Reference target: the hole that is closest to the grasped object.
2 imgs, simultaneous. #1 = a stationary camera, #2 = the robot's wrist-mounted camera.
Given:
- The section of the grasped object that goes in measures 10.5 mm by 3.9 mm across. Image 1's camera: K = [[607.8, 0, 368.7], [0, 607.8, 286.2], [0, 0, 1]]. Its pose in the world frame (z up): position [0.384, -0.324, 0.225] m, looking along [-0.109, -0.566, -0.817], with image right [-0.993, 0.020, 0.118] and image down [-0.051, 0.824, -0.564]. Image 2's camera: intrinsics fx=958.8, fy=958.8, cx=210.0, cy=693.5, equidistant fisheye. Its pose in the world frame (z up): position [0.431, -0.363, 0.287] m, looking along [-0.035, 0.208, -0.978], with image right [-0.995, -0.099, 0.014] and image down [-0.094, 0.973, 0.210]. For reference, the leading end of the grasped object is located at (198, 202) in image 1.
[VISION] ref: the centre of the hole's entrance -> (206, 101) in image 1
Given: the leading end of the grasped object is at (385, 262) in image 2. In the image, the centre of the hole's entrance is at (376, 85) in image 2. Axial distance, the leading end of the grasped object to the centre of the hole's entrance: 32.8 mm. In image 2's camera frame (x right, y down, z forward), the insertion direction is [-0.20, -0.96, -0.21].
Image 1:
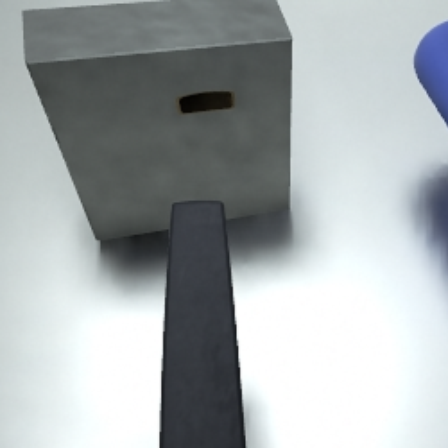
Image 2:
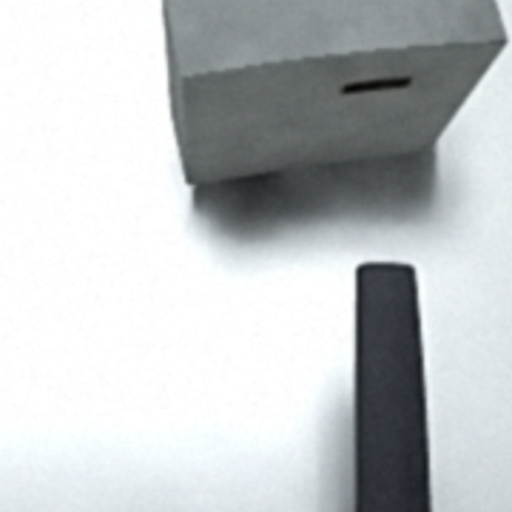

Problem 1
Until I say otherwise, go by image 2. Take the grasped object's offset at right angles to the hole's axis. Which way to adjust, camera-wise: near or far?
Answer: Far.

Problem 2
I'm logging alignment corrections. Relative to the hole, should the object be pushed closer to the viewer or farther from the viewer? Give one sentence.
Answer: It should be pushed farther from the viewer.
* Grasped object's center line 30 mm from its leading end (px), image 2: (391, 446)
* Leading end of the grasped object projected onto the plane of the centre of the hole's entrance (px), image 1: (172, 92)

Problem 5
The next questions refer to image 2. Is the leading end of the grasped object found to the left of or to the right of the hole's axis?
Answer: Left

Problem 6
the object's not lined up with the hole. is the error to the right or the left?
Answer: to the left
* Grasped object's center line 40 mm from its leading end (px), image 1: (201, 402)
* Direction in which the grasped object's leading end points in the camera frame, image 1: [-0.15, -0.85, 0.50]
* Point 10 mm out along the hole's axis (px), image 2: (390, 136)
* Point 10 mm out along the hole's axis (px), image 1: (214, 131)
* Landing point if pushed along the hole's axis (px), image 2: (339, 81)

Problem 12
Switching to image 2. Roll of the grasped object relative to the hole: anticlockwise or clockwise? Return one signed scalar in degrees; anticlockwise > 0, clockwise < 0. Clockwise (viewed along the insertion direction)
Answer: -1

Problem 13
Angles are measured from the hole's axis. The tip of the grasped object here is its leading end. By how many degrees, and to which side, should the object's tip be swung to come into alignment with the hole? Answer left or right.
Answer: 10 degrees, left
